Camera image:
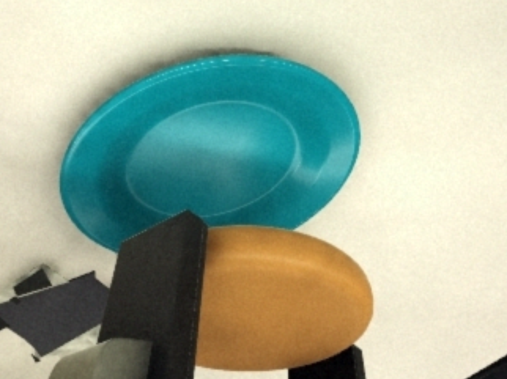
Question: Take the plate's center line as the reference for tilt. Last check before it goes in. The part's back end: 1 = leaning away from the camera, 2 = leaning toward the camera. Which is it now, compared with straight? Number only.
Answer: 2
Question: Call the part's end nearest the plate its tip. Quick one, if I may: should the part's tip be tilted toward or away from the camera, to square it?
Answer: Toward
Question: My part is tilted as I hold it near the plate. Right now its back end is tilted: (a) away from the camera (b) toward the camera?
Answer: b
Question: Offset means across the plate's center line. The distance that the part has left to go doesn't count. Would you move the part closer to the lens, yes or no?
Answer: No
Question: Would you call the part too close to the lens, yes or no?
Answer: Yes
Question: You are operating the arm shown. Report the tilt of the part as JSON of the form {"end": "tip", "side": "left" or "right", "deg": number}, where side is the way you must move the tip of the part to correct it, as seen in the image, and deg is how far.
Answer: {"end": "tip", "side": "left", "deg": 14.1}
